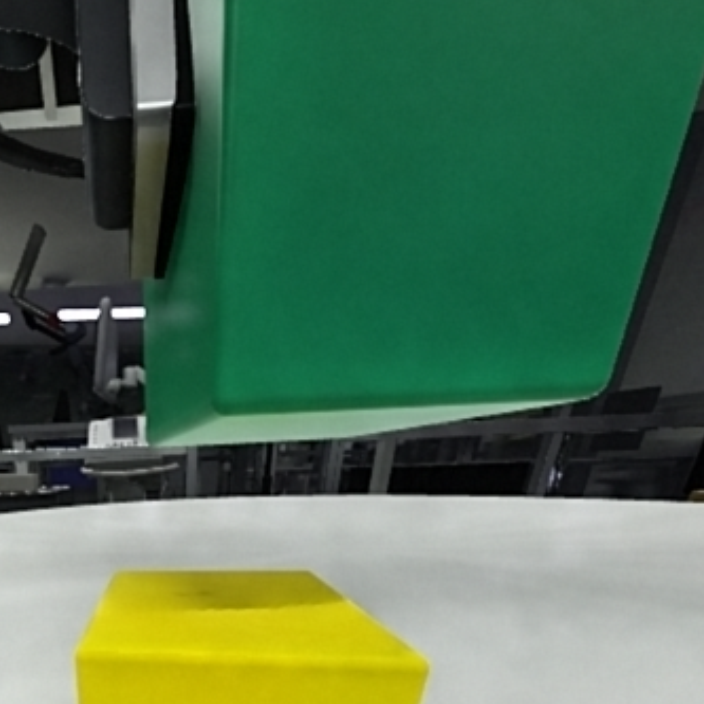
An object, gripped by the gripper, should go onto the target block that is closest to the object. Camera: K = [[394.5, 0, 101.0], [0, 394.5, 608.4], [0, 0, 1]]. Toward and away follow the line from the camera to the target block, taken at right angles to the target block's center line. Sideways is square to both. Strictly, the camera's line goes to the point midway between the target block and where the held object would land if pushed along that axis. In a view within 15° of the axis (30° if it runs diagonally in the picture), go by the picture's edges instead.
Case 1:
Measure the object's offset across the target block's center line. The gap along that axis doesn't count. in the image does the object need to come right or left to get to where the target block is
left
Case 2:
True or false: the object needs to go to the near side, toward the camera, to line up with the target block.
True
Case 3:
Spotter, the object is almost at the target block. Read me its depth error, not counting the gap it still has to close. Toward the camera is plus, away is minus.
-8.6 mm
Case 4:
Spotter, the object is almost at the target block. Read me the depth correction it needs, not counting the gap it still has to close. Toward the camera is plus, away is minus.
+8.6 mm
